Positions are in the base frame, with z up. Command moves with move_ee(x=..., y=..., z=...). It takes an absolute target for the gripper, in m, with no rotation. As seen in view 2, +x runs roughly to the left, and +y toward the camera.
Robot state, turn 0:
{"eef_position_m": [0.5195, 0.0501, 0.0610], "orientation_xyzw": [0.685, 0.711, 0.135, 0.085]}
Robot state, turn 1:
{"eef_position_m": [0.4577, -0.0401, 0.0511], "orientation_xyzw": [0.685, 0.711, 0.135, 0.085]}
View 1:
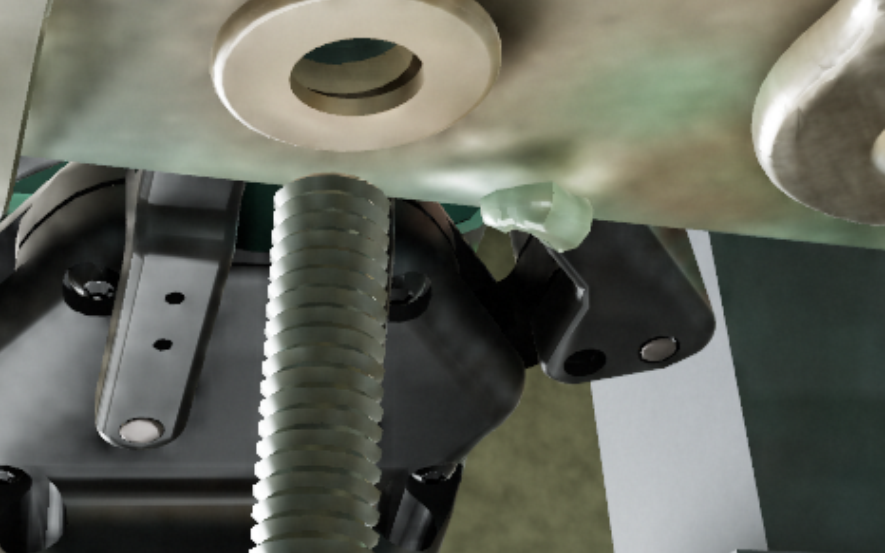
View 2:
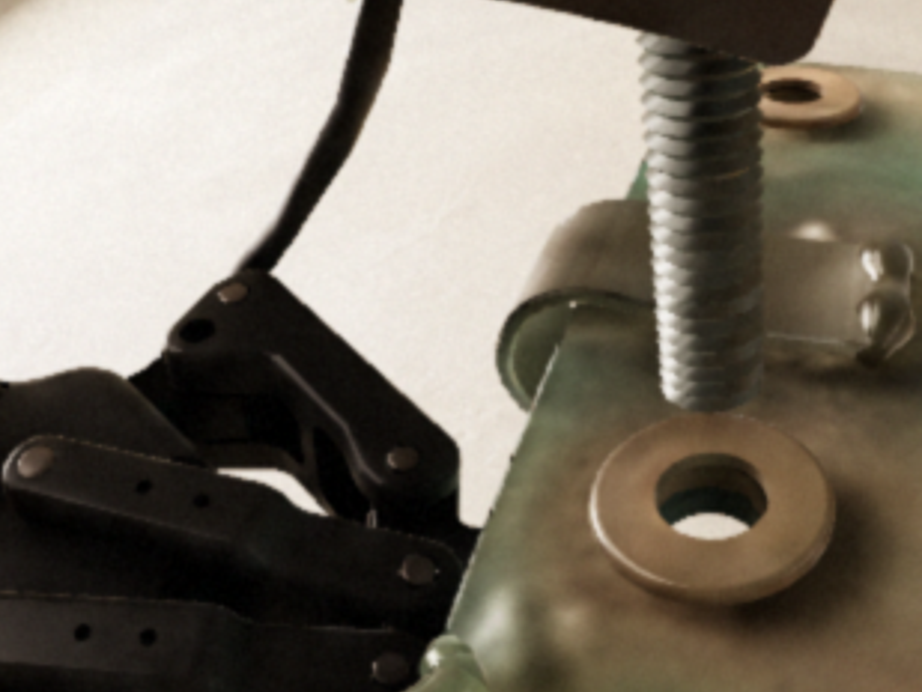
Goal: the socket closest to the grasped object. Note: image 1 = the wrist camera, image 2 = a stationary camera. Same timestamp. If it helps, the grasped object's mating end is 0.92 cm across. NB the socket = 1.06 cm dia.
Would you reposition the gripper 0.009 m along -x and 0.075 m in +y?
move_ee(x=0.4487, y=0.0349, z=0.0511)
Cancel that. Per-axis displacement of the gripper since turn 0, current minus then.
[-0.0618, -0.0902, -0.0099]
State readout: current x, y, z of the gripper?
[0.4577, -0.0401, 0.0511]
